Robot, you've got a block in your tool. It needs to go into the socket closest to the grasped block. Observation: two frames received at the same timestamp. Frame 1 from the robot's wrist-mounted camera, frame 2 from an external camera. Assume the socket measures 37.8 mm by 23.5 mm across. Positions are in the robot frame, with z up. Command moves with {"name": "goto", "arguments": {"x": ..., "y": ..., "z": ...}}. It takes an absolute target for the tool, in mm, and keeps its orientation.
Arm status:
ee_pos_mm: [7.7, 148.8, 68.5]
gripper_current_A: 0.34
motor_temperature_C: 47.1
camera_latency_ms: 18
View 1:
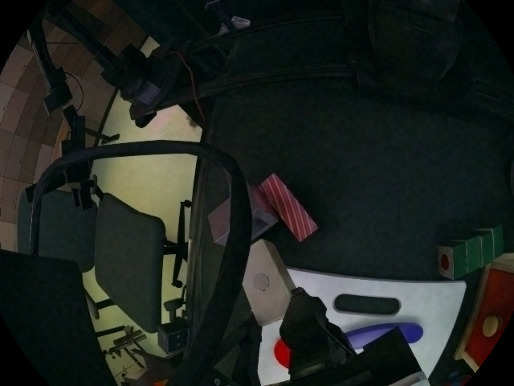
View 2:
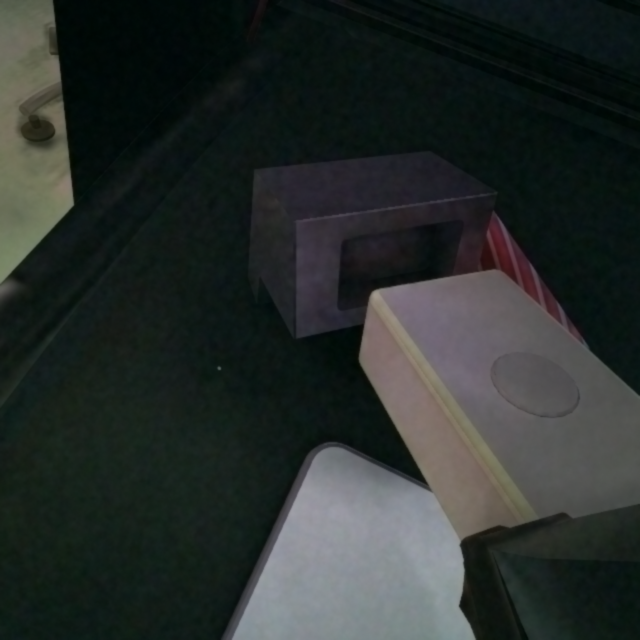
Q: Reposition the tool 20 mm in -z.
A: {"name": "goto", "arguments": {"x": 7.7, "y": 148.8, "z": 48.5}}
